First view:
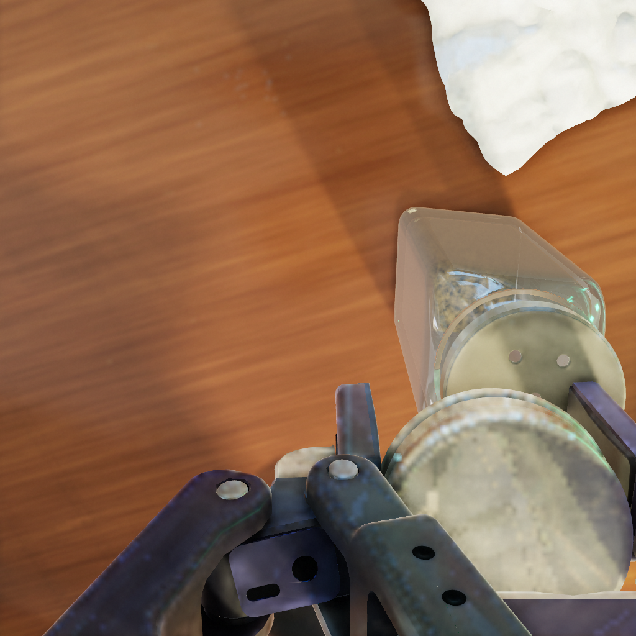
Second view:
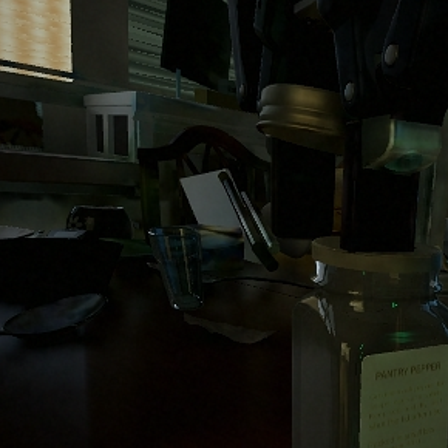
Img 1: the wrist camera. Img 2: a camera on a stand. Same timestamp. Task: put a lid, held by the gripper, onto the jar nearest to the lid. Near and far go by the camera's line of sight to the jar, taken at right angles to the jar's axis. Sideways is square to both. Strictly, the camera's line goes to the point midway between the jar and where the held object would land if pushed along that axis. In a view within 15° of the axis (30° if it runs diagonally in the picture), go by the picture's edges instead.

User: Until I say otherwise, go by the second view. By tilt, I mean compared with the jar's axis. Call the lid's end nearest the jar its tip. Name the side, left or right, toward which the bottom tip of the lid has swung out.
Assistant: left

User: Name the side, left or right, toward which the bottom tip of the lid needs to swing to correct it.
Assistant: right

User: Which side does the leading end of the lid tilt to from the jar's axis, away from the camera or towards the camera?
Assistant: towards

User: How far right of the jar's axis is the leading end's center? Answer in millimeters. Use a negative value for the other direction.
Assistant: -16.0

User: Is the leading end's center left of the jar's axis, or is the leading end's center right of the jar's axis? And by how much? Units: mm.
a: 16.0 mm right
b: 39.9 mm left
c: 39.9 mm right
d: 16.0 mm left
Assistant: d

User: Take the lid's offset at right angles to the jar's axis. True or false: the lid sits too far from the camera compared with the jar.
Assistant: True

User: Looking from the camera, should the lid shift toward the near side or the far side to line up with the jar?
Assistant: Near side
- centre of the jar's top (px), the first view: (534, 400)
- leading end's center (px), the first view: (495, 508)
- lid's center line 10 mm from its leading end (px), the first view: (508, 533)
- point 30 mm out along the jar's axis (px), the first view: (582, 465)
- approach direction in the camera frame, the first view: [-0.01, -0.29, 0.96]
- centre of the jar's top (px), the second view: (377, 244)
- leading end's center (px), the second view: (332, 146)
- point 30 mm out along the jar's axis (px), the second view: (385, 145)
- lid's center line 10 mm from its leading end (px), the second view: (337, 114)
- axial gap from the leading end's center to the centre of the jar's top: 28.4 mm
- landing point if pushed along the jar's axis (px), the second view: (327, 237)
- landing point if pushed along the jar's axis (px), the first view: (464, 441)
